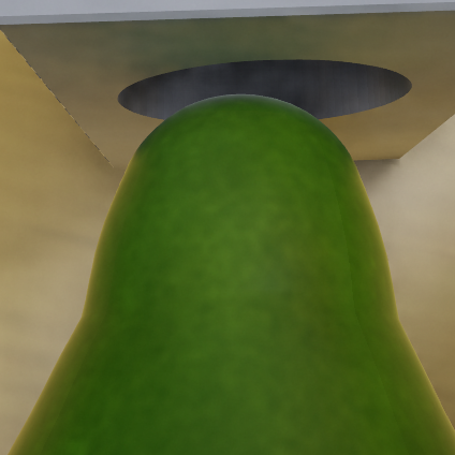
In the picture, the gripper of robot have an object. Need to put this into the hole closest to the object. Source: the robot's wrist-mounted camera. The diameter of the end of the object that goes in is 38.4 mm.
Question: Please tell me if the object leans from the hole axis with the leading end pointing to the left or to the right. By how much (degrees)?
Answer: Right, 3 degrees
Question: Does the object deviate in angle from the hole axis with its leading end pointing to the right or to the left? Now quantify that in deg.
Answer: Right, 3 degrees
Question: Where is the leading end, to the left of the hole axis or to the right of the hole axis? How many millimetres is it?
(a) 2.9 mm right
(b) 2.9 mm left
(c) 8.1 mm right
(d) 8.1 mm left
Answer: b
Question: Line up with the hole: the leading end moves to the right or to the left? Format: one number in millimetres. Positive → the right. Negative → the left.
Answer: 2.9
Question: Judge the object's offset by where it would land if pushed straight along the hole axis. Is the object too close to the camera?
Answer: Yes.
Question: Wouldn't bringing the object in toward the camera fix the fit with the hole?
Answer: No
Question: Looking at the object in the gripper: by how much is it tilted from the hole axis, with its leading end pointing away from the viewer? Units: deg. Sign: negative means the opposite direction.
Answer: 5
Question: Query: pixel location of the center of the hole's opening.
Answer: (264, 96)
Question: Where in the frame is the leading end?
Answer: (242, 103)
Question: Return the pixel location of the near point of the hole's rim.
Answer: (265, 60)
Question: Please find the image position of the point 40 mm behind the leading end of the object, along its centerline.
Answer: (238, 432)
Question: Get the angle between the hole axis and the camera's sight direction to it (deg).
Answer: 78 degrees
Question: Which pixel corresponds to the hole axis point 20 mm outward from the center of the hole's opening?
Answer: (271, 244)
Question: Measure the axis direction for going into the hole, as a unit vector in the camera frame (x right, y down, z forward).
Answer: [-0.04, -0.98, 0.17]
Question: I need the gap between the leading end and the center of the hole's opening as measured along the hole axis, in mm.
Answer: 2.3 mm
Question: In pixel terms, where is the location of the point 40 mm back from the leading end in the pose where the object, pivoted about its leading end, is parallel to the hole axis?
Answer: (256, 429)
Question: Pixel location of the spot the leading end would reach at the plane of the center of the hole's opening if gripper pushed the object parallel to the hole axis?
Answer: (241, 86)
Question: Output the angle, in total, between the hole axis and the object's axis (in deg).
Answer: 6 degrees
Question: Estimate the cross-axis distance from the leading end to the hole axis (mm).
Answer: 7.7 mm
